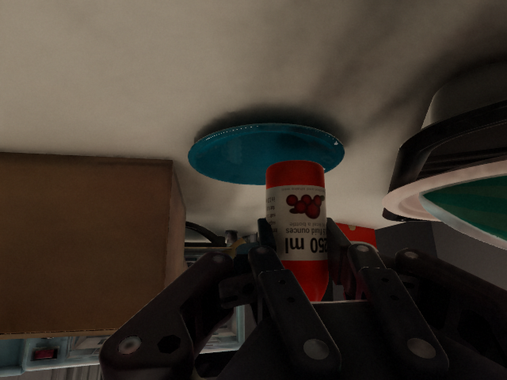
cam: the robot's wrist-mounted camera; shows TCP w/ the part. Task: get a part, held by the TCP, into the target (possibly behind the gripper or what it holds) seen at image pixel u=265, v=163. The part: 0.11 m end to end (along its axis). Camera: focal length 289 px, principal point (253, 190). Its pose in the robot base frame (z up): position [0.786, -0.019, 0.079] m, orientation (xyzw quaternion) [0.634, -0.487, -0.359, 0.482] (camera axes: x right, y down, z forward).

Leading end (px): (294, 166)
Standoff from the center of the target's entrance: 8.0 mm
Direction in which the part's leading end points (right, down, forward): [0.00, -0.98, 0.18]
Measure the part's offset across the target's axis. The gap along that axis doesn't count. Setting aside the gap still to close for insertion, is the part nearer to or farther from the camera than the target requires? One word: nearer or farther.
nearer
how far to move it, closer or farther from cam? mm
farther, 14.2 mm
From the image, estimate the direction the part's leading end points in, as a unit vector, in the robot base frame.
[0.10, 0.01, -0.99]
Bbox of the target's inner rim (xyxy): [196, 132, 335, 183]
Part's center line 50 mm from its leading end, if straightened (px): (299, 253)
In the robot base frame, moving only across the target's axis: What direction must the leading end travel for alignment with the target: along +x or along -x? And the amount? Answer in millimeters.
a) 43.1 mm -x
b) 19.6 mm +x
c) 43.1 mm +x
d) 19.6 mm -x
d
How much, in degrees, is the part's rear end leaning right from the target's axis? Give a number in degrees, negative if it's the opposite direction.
-1
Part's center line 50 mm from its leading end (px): (296, 253)
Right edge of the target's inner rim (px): (335, 160)
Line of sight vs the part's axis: 75°
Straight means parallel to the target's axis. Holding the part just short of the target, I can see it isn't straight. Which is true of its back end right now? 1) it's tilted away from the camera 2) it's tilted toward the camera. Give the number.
1
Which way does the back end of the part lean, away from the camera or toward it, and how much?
Away from the camera, 6 degrees.
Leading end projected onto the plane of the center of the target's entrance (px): (293, 153)
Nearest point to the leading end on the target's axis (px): (265, 175)
